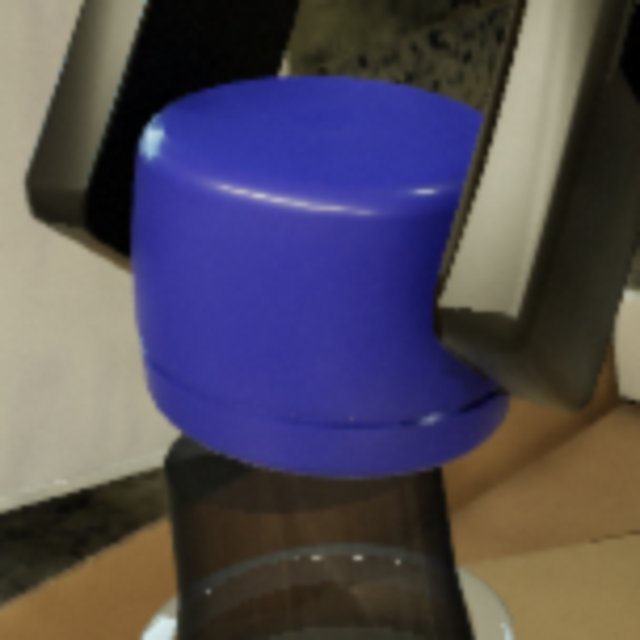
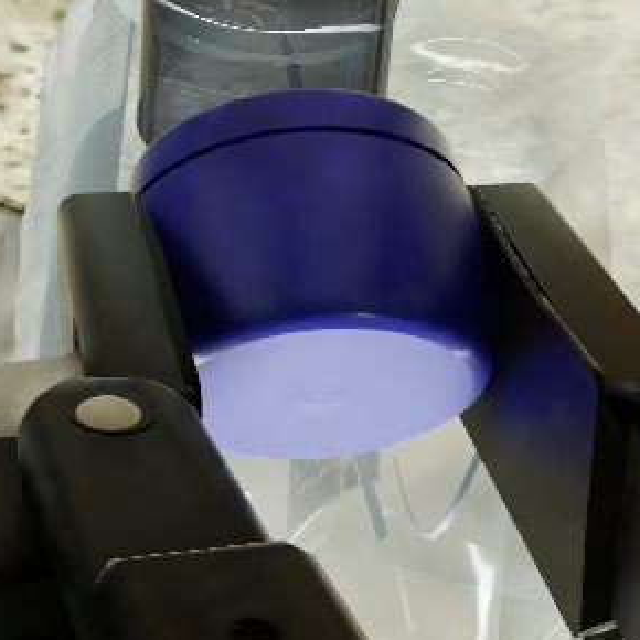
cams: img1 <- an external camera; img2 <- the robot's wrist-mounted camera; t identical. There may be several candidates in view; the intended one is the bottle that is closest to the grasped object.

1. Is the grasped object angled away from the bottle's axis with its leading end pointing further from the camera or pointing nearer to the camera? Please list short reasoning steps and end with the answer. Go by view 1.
If it were straight, the grasped object would be seen about 66° from end-on
It's seen about 64° from end-on
Its back end leans 66 - 64 = 2° nearer to the camera, so its leading end points further from the camera
So: further
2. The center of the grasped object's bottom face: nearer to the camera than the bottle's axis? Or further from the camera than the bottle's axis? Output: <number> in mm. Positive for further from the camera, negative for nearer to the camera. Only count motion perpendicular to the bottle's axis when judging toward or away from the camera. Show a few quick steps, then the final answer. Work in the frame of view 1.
View 1: leading end at (327, 391), bottle at (300, 446)
View 2: leading end at (288, 175), bottle at (258, 129)
Let g be the gap along the axis, d the offset away from view 1's camera, and s the offset to the right in view 1
s ≈ 2.8 mm
In view 1 it looks 4.0 mm out along the axis: 0.9 g + 0.43 d = 4.0
In view 2 it looks 3.9 mm out along the axis: 0.85 g - 0.46 d - 0.25 s = 3.9
Solving: g = 4.9 mm, d = -0.9 mm
So: -0.9
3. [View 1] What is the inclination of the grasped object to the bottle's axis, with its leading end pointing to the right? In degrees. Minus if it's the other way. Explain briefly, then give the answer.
Leading end at (327, 391)
20 mm back along its center line: (330, 148)
If it were straight, that would be at (289, 146)
The difference has a component of 40.0 px to the right
At about 13.22 px/mm, that's 40.0 / 13.22 = 3.0 mm
Its back end leans asin(3.0 / 20) = 9° that way, so its leading end points to the left
So: -9
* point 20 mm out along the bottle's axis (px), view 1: (263, 209)
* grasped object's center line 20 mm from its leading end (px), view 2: (316, 378)
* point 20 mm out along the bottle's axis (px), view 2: (245, 326)
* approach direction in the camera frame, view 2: [0.15, -0.83, 0.54]
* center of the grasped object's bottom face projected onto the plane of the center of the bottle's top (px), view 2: (291, 128)
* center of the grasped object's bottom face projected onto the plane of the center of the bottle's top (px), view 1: (335, 448)
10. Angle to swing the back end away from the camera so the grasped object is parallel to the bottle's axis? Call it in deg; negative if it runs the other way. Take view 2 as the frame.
1
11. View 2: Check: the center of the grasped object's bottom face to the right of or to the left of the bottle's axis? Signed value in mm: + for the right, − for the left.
2.9
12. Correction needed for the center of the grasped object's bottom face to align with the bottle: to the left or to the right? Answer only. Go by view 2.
left
